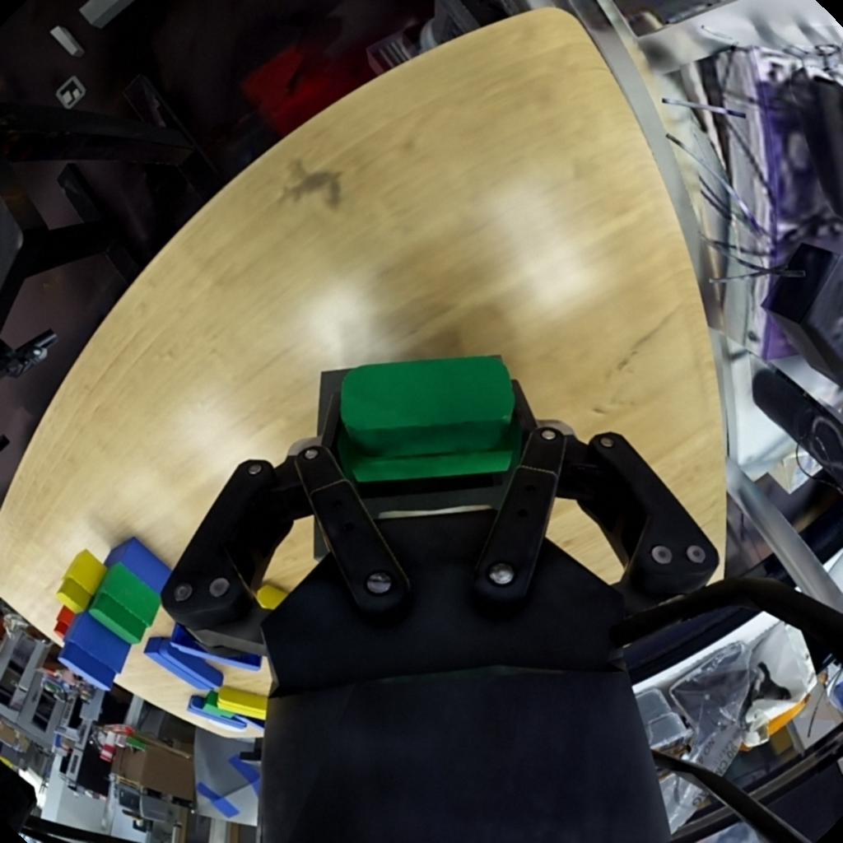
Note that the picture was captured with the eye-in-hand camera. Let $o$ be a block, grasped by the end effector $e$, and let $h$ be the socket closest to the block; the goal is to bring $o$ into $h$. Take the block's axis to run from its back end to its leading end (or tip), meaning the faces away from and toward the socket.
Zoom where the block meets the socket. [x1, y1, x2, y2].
[340, 340, 620, 620]
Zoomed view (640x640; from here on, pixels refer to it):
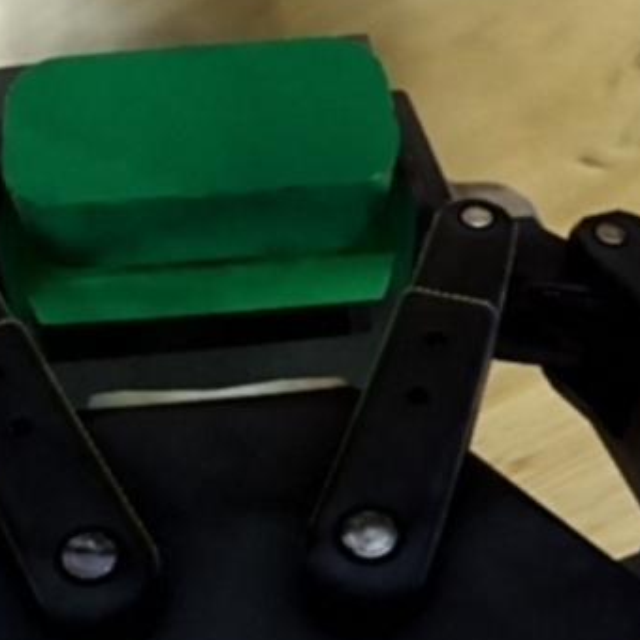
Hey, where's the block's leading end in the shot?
(206, 237)
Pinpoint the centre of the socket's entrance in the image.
(192, 266)
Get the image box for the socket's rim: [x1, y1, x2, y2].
[25, 174, 373, 364]
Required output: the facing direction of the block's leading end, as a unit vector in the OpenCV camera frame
[0.05, 0.51, 0.86]
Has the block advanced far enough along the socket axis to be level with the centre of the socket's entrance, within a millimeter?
no
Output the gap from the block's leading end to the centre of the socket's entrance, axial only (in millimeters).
13.4
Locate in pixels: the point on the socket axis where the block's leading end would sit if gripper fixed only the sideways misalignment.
(189, 235)
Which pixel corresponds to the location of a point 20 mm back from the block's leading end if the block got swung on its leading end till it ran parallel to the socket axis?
(203, 182)
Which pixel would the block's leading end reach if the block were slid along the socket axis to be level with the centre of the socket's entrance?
(207, 267)
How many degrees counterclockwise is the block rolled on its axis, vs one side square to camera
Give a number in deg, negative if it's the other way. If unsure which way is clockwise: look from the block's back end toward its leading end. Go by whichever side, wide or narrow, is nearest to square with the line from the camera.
0
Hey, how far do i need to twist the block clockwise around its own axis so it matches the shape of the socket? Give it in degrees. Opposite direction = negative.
-1
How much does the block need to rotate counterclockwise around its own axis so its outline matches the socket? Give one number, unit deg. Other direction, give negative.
1
